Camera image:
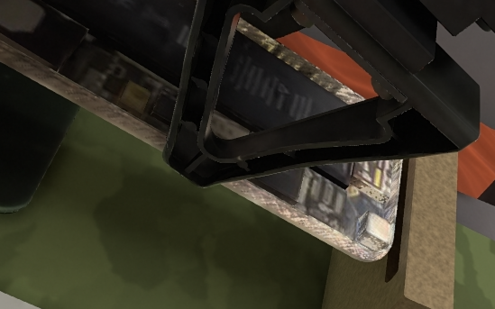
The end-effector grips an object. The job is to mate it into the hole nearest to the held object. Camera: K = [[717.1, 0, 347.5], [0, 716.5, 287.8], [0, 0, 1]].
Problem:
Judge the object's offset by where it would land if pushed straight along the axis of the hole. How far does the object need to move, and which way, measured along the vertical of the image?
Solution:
1 mm toward the bottom
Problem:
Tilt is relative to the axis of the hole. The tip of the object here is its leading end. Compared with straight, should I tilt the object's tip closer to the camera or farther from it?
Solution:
Closer to the camera.
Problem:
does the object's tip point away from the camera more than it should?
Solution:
yes
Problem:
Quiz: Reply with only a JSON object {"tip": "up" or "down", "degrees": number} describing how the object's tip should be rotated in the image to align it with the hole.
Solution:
{"tip": "up", "degrees": 5}
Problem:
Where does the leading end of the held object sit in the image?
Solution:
(395, 194)
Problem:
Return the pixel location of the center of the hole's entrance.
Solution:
(399, 201)
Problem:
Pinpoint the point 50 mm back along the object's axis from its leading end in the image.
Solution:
(259, 111)
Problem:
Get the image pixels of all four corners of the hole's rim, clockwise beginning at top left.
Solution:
(412, 128), (398, 271), (384, 287), (400, 144)
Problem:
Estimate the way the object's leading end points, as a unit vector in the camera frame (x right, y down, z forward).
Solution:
[0.82, 0.44, 0.36]
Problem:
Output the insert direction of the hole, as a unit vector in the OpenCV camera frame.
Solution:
[0.88, 0.38, 0.28]
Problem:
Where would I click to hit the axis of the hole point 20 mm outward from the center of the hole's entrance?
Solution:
(344, 174)
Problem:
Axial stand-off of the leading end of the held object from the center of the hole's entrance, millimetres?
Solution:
2 mm
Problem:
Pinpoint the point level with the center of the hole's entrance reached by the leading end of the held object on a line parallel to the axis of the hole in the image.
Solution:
(401, 198)
